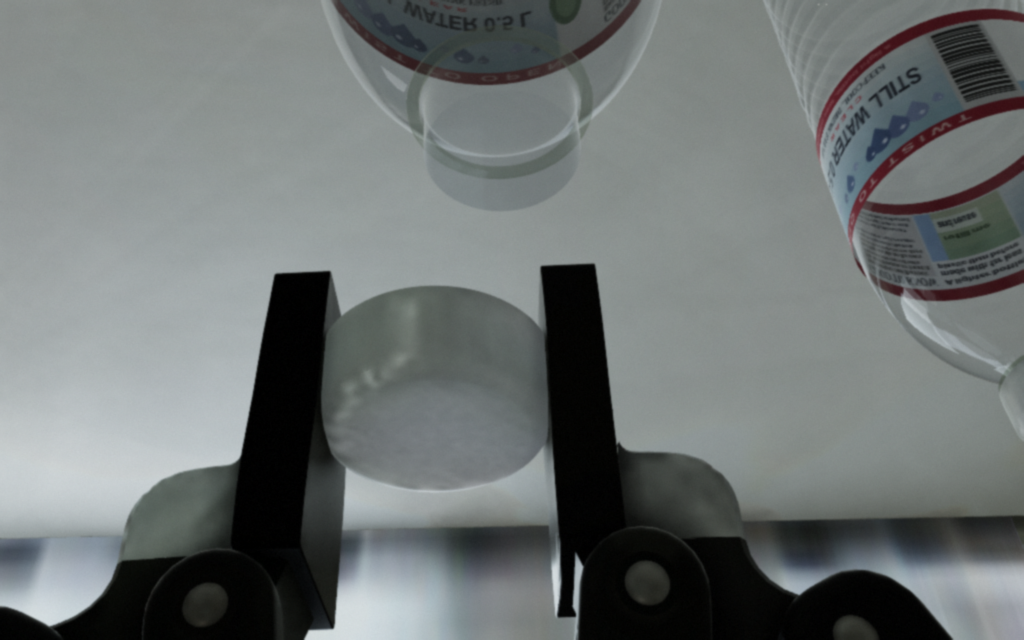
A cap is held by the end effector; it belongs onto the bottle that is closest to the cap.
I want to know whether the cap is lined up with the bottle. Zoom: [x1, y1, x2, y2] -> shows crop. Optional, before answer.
[270, 10, 760, 500]
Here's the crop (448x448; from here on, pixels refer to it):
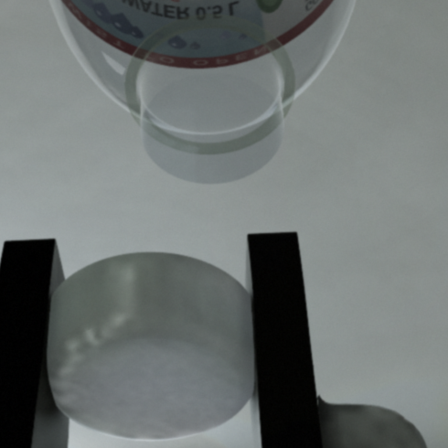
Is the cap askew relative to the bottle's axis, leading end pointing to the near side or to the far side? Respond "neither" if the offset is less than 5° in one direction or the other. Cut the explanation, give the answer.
neither
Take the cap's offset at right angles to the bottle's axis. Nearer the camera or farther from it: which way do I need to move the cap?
Nearer the camera.
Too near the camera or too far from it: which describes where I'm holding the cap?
Too far from it.
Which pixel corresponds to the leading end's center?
[152, 319]
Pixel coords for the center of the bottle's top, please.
[212, 131]
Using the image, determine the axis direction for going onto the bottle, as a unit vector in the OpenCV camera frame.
[-0.04, -0.77, 0.64]
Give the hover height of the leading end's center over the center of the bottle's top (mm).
32.0 mm
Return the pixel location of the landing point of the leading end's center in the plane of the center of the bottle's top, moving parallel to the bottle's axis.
[153, 159]
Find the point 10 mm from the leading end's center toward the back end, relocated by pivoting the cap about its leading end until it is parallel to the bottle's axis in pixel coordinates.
[151, 381]
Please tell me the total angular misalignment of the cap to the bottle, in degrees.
1°
